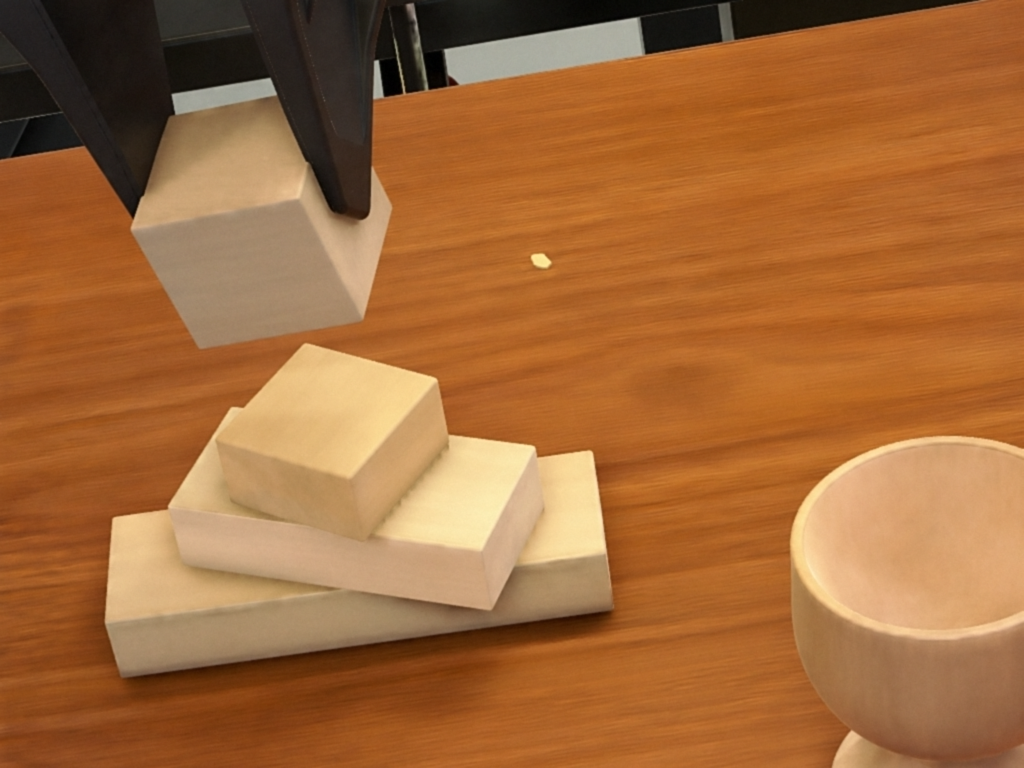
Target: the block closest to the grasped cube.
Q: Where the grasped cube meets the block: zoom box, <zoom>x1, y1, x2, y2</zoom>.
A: <zoom>80, 130, 620, 670</zoom>
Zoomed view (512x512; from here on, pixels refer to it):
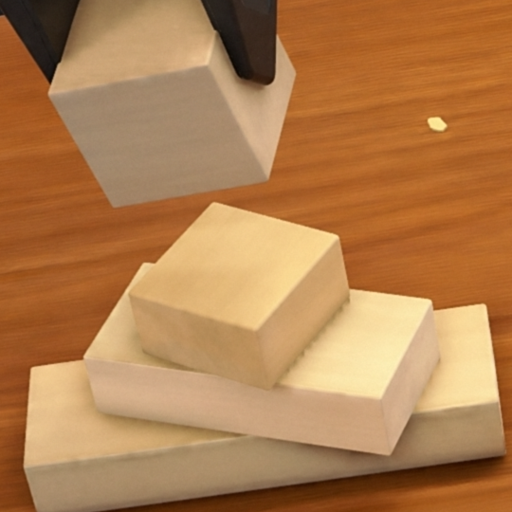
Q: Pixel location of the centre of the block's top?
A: (233, 262)
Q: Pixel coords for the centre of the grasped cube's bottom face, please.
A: (206, 141)
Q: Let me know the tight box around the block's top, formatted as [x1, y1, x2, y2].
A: [124, 199, 341, 330]
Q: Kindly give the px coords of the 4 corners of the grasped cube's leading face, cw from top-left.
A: (145, 100), (297, 73), (269, 183), (112, 210)
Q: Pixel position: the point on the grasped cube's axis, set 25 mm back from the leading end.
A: (150, 36)
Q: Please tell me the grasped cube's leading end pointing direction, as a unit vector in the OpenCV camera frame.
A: [0.34, 0.69, 0.63]
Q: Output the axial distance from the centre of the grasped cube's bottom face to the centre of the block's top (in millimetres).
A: 28.5 mm
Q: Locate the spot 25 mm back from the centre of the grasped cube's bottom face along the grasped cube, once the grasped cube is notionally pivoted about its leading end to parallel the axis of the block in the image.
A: (180, 25)
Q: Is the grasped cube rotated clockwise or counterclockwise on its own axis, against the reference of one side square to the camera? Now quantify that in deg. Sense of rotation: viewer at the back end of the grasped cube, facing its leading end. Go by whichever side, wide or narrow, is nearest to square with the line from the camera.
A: clockwise, 29°
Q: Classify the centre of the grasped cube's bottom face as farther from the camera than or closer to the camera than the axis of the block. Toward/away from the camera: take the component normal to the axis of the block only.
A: closer
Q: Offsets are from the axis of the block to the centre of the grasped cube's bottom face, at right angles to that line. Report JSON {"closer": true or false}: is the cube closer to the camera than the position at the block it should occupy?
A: {"closer": true}
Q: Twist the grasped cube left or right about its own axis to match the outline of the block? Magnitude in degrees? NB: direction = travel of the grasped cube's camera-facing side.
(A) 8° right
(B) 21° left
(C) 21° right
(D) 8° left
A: B
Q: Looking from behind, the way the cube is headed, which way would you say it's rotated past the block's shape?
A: Counterclockwise.
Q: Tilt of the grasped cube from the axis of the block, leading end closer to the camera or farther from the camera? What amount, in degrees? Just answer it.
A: farther, 1°
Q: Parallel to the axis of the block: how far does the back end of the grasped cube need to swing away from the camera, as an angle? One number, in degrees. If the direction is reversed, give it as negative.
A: 1
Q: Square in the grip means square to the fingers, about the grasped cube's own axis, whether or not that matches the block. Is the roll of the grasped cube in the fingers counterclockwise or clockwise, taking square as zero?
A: clockwise
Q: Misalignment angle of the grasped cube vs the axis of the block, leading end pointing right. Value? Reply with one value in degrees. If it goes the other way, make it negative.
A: 13
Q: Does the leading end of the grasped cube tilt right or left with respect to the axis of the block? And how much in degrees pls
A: right, 13°
